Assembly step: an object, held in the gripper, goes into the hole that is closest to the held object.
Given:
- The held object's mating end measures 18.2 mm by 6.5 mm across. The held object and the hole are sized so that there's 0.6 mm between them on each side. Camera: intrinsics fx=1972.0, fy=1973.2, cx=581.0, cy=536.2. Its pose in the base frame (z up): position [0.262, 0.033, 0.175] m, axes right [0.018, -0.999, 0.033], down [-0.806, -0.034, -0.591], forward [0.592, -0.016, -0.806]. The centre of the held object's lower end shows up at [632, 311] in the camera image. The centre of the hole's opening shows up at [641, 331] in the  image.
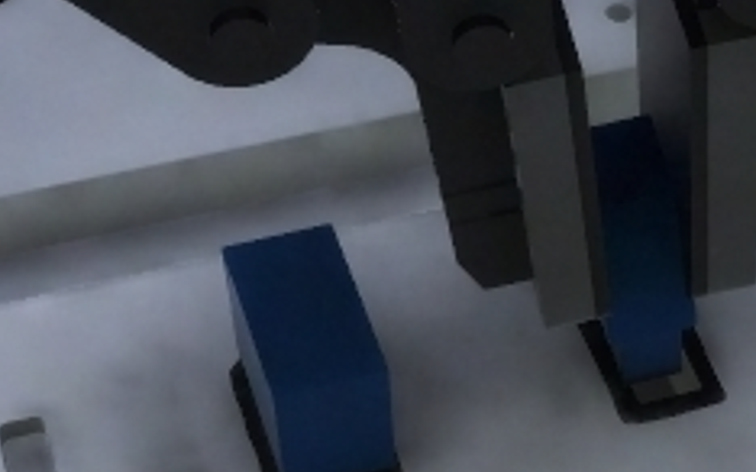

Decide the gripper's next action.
Tilt the object's top 5.0 degrees right and 8.9 degrees farther from the camera, pivoting on its lower end. Turn it 5.7 degrees counterclockwise, as seen from its top. Shift the object 1.1 mm right and 1.0 mm closer to the camera. Then push it straight in.
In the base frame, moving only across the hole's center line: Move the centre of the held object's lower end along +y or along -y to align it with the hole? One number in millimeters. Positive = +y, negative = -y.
-1.1
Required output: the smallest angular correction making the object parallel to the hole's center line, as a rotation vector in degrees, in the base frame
[6, 9, 0]
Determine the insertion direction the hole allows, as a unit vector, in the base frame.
[0.00, 0.00, -1.00]
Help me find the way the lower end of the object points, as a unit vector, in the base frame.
[0.15, -0.10, -0.98]
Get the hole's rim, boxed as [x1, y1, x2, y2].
[579, 262, 705, 404]
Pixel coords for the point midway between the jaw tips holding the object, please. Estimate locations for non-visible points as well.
[624, 193]
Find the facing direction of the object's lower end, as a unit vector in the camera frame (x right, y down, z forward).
[0.07, 0.47, 0.88]
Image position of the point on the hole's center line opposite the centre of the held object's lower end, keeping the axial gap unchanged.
[642, 318]
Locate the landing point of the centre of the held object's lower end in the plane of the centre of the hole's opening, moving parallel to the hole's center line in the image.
[631, 323]
